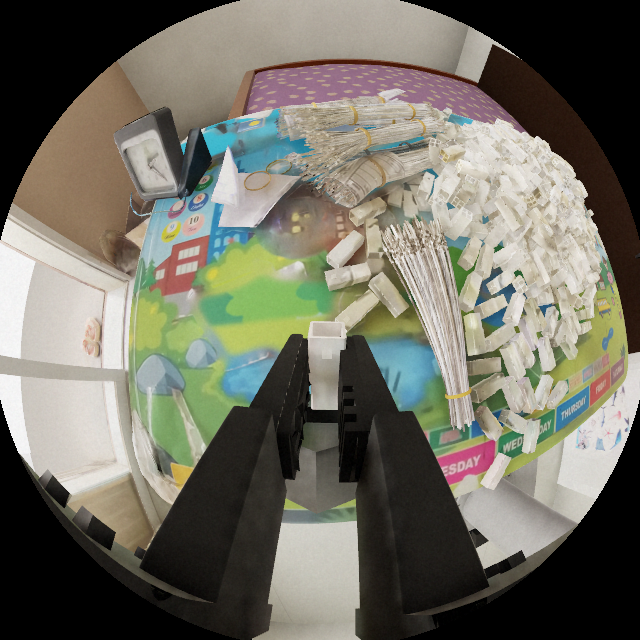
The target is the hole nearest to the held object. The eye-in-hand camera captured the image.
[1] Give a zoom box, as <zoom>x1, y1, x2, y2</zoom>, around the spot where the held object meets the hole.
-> <zoom>260, 320, 410, 470</zoom>
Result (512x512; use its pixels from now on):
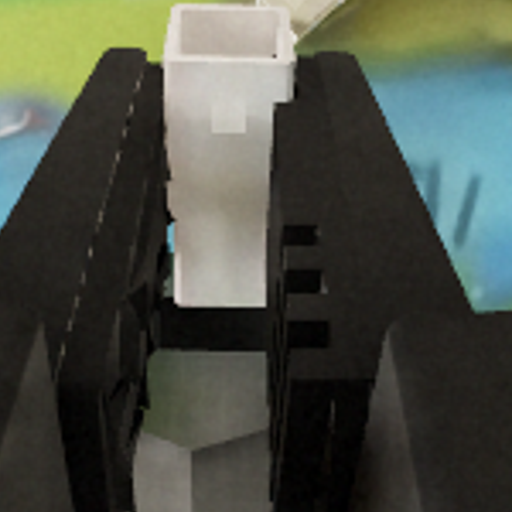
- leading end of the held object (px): (224, 273)
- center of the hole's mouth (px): (207, 322)
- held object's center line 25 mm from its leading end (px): (229, 43)
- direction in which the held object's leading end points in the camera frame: [0.00, 0.91, 0.42]
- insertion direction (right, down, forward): [0.00, 1.00, 0.05]
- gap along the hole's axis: 5.4 mm
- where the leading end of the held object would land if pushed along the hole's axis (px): (223, 323)
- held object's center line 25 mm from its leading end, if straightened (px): (225, 12)
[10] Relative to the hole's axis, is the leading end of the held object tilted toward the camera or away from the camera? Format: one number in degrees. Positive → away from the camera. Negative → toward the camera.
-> 22.0
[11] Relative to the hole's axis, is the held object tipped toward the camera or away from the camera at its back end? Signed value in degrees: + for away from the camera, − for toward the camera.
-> -22.0
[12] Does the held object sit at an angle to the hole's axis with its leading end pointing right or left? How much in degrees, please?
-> left, 0.5 degrees
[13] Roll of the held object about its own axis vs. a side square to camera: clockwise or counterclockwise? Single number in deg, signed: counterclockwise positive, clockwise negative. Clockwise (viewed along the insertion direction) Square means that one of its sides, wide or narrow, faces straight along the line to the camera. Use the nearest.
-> 0.1
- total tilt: 22.0 degrees
